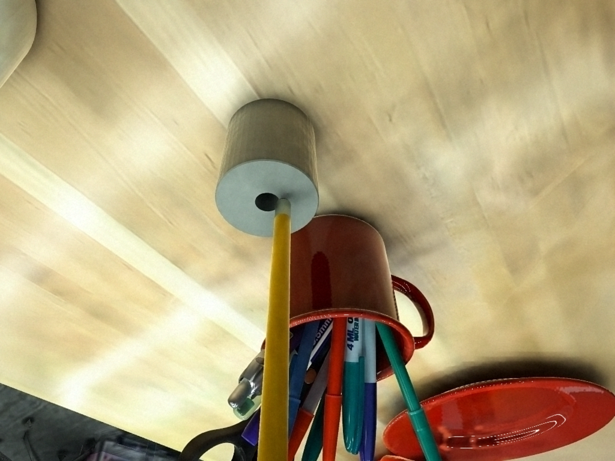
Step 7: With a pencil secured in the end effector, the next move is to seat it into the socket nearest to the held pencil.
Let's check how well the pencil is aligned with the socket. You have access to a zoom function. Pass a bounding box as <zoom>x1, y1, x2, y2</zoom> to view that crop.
<zoom>230, 170, 330, 270</zoom>
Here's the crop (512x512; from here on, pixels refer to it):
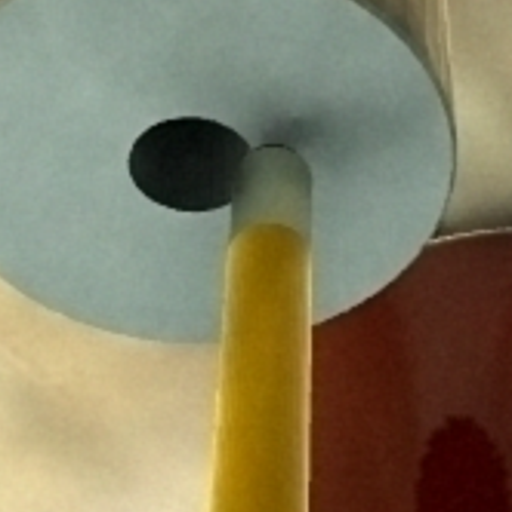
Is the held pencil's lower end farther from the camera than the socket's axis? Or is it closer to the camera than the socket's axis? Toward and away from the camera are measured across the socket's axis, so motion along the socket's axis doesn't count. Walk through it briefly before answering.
Leading end at (273, 169), socket at (192, 165)
Gap along the axis ≈ 3.3 mm
Pushed straight in, it lands at (273, 145)
Its miss has a component of 23.4 px closer to the camera
Scale that way ≈ 8.1 px/mm
Offset = 23.4 / 8.1 = 2.9 mm
=> Closer
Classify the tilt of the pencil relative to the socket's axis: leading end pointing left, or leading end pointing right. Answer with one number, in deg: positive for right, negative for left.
1
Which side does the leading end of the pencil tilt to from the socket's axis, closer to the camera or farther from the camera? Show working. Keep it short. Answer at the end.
If it were straight, the pencil would be seen about 42° from end-on
It's seen about 30° from end-on
Its rear end leans 42 - 30 = 12° closer to the camera, so its leading end points farther from the camera
=> Farther
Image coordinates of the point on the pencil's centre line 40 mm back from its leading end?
(262, 435)
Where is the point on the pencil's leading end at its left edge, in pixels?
(239, 167)
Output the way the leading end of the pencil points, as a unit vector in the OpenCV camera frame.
[-0.03, -0.56, 0.83]
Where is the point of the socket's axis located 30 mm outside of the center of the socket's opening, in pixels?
(178, 405)
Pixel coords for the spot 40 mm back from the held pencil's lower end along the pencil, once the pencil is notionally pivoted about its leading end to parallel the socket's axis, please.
(267, 510)
